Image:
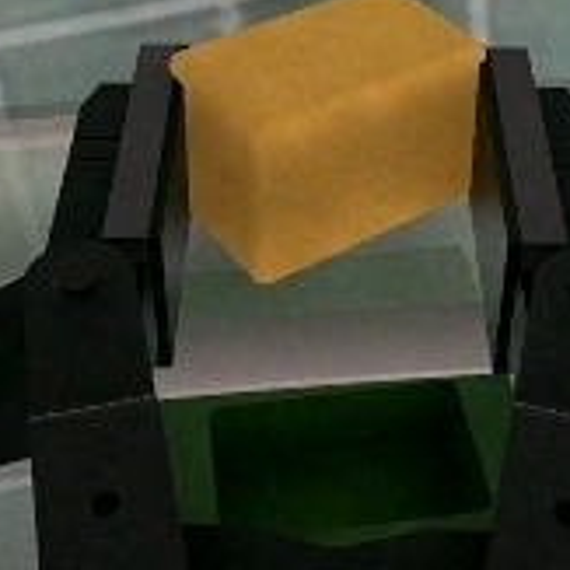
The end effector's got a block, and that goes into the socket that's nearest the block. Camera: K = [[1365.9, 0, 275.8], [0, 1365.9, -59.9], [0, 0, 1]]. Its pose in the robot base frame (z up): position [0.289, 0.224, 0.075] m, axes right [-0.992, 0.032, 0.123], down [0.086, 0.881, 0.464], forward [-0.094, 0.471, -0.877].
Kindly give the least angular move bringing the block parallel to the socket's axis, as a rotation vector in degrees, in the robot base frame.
[0, 0, 1]
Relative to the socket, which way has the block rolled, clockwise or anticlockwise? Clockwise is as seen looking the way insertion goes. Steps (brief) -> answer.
Across its leading end, its midline runs from [214, 245] to [429, 153]
Matched to the socket, that would run from [195, 208] to [455, 186]
So it's rolled about 26° anticlockwise
So: anticlockwise
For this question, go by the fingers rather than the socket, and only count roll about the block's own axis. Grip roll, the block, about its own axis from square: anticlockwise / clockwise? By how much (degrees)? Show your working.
Across its leading end, its midline runs from [214, 245] to [429, 153]
Square in the fingers, that would run from [195, 195] to [458, 198]
So it's rolled about 35° anticlockwise
So: anticlockwise, 35°
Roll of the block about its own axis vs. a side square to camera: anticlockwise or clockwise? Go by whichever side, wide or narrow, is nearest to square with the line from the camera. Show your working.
Across its leading end, its midline runs from [214, 245] to [429, 153]
Square to the camera, that would run from [195, 194] to [459, 199]
So it's rolled about 35° anticlockwise
So: anticlockwise
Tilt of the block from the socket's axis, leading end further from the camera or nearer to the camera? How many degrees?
nearer, 1°
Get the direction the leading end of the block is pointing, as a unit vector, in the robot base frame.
[0.02, 1.00, 0.01]
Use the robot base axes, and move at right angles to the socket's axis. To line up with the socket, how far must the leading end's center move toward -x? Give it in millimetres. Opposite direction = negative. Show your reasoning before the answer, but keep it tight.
Move to the right ≈ 1.9 mm, along [-0.99, 0.00, 0.15]
Move further from the camera ≈ -13.0 mm, along [-0.15, 0.00, -0.99]
x: 1.9 × -0.99 + -13.0 × -0.15 = 0.1 mm
So: -0.1
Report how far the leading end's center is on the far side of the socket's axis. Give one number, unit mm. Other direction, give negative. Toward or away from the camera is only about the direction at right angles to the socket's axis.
+13.0
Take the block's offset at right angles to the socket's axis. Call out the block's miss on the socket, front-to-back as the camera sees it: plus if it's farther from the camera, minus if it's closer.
+13.0 mm
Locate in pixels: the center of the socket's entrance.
[345, 456]
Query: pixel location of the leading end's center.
[327, 196]
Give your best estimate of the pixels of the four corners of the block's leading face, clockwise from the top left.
[171, 200], [382, 115], [481, 193], [260, 294]
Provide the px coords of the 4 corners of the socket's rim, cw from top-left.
[207, 408], [454, 379], [495, 509], [221, 544]
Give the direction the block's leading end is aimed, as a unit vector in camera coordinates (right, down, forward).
[0.01, 0.89, 0.46]
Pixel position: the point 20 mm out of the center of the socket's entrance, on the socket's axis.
[343, 350]
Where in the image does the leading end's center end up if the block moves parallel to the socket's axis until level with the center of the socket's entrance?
[330, 385]
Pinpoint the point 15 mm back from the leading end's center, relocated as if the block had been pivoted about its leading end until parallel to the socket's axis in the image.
[325, 106]
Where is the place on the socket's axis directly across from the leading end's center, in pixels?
[342, 261]
